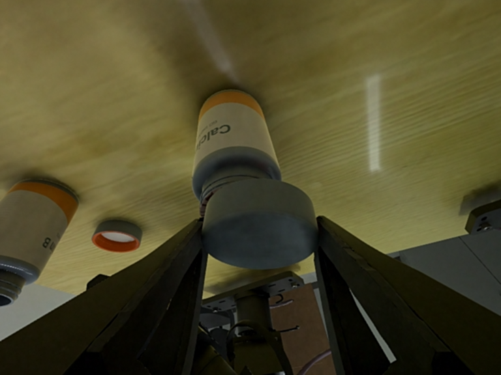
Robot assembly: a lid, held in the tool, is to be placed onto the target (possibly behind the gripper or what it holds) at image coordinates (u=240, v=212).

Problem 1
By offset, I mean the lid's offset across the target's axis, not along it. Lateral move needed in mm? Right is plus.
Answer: -9 mm
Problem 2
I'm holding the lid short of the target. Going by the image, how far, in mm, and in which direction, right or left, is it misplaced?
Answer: 9 mm, right
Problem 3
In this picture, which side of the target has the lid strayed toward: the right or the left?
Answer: It has strayed toward the right.
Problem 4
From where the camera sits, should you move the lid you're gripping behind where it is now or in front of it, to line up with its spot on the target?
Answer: Behind
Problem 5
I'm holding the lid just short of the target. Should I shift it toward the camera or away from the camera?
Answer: I should shift it away from the camera.
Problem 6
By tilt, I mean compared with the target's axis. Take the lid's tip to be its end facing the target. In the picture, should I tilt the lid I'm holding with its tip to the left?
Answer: Yes
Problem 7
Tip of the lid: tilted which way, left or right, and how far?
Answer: 7° to the right
